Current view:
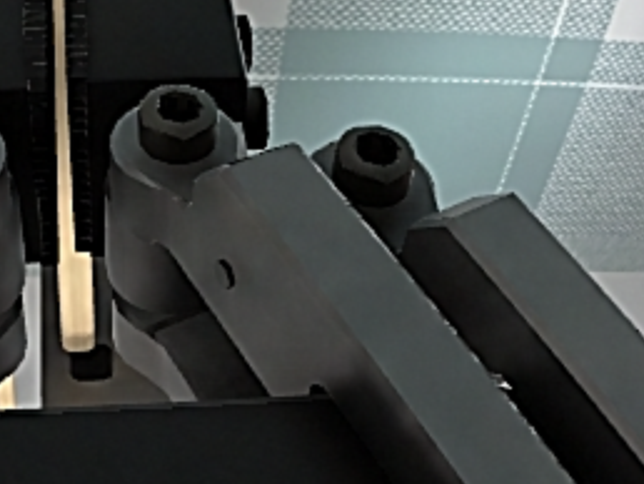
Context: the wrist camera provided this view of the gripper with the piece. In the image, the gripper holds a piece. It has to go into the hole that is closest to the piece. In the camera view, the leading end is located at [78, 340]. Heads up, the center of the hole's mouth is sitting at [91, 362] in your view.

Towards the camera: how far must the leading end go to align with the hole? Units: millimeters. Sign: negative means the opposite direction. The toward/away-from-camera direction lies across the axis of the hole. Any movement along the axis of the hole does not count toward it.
3
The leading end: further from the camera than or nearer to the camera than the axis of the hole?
further
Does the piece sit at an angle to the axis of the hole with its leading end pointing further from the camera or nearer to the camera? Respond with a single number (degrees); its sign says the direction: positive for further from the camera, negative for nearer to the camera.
-3
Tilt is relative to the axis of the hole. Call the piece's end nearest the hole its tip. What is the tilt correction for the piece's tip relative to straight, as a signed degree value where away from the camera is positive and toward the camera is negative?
+3°
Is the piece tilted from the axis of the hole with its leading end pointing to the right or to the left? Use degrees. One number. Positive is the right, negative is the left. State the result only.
1
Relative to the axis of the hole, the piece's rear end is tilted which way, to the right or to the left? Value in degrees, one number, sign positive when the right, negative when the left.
-1
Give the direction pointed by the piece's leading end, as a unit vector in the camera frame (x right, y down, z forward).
[0.02, 0.66, 0.75]
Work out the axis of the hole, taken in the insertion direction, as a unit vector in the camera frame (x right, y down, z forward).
[0.00, 0.62, 0.79]
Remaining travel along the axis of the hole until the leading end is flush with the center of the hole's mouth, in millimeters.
2 mm
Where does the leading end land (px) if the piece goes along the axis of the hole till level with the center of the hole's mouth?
[78, 346]
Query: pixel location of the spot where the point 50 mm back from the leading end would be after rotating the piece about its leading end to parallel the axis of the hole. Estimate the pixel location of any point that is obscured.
[74, 132]
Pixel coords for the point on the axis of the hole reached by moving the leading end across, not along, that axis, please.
[91, 355]
